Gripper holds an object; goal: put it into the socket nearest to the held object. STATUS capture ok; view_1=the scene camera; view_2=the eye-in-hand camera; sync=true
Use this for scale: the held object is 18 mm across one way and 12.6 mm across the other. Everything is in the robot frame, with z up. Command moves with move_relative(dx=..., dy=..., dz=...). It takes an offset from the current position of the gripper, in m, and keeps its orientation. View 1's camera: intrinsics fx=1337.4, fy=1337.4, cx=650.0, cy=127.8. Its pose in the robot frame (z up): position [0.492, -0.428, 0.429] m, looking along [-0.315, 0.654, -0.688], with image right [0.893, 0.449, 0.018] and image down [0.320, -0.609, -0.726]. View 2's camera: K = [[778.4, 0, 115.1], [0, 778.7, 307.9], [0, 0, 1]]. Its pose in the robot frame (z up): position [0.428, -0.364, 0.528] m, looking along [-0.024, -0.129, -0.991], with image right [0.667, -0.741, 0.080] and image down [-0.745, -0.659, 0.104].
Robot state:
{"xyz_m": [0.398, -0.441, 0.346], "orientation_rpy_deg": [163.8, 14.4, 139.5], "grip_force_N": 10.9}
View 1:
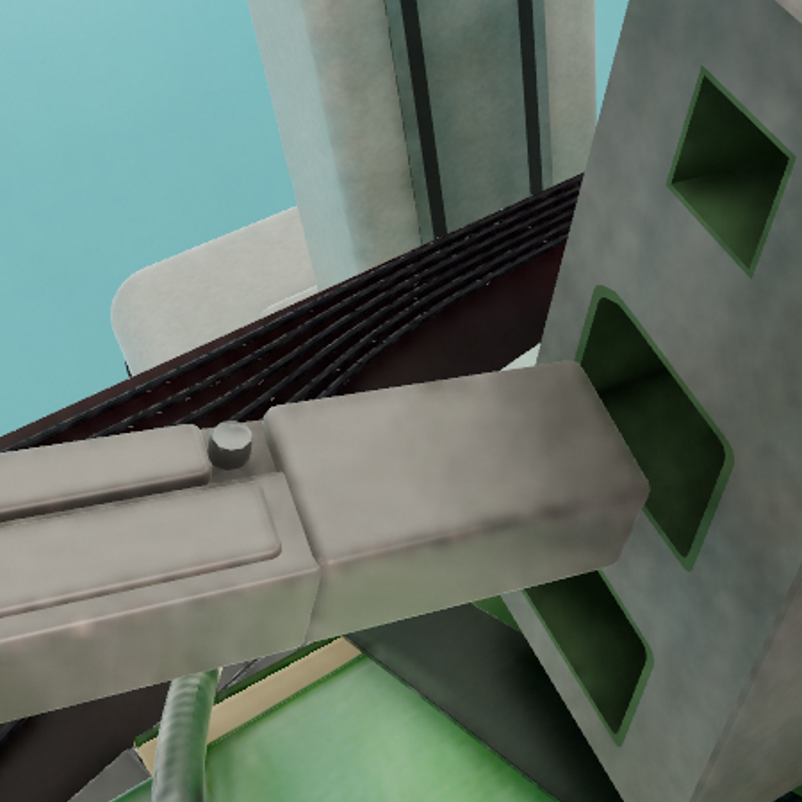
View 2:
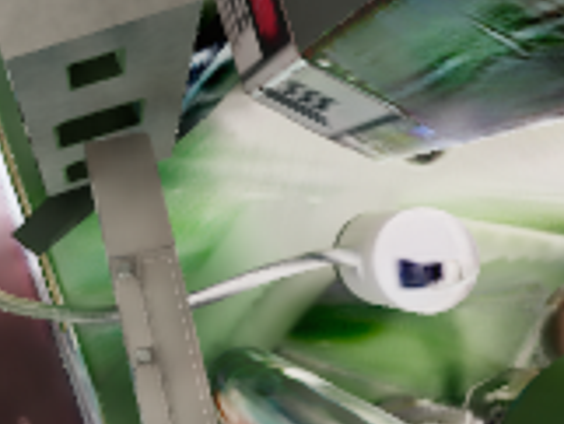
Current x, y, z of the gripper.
[0.398, -0.441, 0.346]
